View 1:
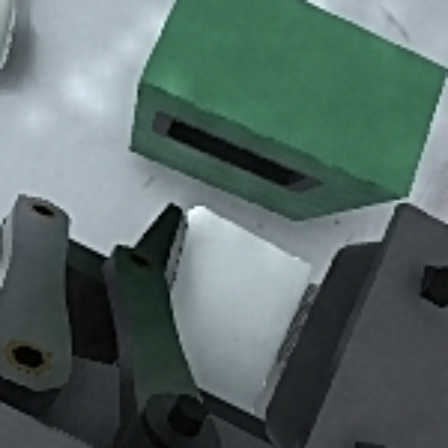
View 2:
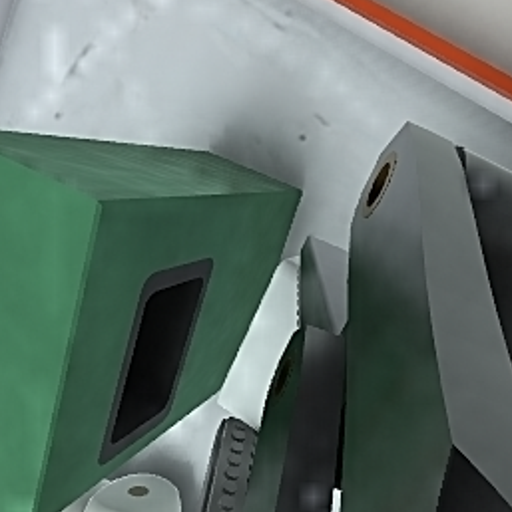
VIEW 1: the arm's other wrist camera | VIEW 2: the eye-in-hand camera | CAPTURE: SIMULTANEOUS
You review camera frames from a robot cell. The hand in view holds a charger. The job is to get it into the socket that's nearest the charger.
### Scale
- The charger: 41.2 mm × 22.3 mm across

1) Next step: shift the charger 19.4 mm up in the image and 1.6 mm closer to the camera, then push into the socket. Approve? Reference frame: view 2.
No. That move goes the wrong way. Swing the charger's back end 6° up in the image, pivoting on its leading end. Move the charger 19.4 mm down in the image and 1.6 mm closer to the camera. Then slide it straight in.
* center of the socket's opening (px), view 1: [233, 155]
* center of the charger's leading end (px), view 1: [250, 238]
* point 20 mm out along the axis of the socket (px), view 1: [208, 216]
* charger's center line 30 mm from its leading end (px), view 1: [206, 327]
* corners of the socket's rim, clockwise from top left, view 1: [172, 118], [307, 177], [285, 187], [165, 135]
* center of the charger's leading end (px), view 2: [265, 324]
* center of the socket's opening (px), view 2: [158, 358]
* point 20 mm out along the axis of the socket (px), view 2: [226, 395]
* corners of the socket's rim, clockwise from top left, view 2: [148, 293], [205, 275], [166, 408], [108, 448]
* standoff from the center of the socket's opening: 19.8 mm
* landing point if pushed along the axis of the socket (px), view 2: [199, 292]
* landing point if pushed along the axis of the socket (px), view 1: [271, 180]
